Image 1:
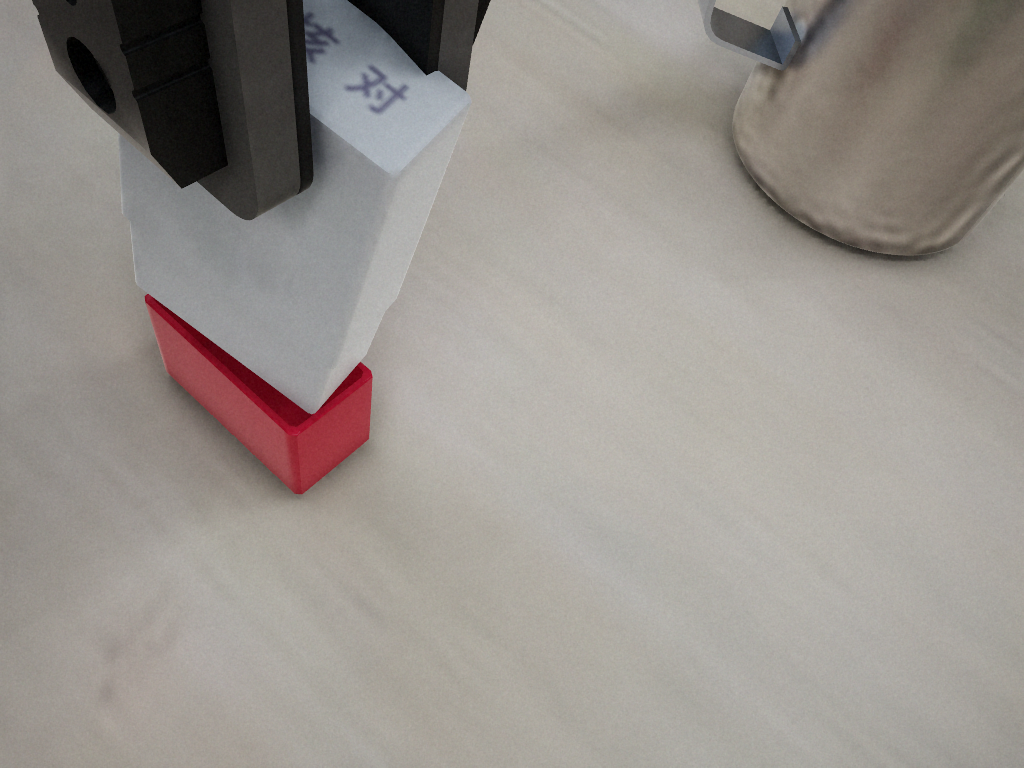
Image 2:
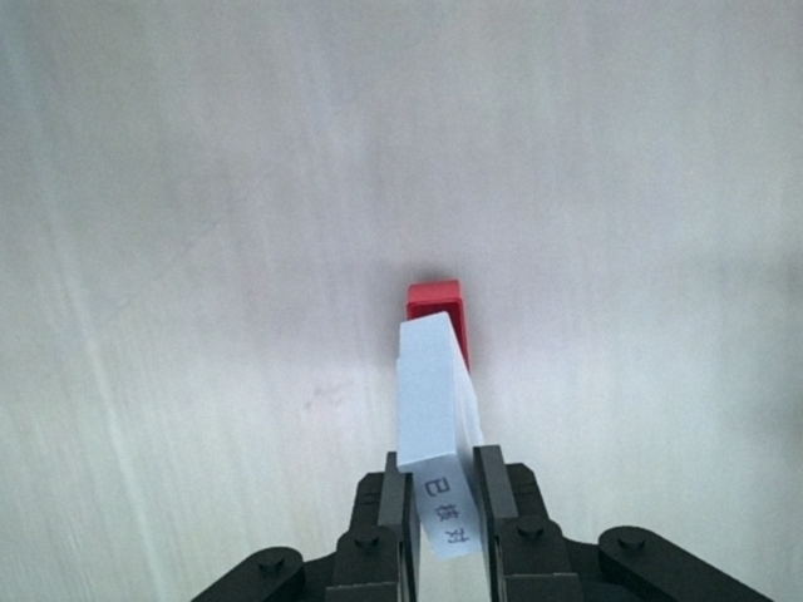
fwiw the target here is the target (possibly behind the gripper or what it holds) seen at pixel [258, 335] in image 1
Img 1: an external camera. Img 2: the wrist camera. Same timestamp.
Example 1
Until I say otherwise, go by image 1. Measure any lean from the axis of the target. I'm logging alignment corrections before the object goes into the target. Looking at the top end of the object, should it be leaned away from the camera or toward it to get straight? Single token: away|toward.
away

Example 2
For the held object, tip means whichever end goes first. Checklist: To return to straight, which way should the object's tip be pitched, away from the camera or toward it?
The tip should be pitched 11° toward the camera.

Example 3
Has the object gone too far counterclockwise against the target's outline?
Yes

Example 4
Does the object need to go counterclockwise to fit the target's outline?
No

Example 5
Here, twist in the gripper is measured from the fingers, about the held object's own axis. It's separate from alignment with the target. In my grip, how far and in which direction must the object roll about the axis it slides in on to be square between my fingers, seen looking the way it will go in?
13° clockwise

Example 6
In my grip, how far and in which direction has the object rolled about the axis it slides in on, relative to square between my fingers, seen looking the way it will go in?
13° counterclockwise

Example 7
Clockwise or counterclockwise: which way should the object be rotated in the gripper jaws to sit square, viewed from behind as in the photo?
Clockwise

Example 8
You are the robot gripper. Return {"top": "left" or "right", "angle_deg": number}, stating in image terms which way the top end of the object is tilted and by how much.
{"top": "right", "angle_deg": 7}

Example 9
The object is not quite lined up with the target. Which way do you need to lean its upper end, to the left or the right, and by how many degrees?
To the left, 7°

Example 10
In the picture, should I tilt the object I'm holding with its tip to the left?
No
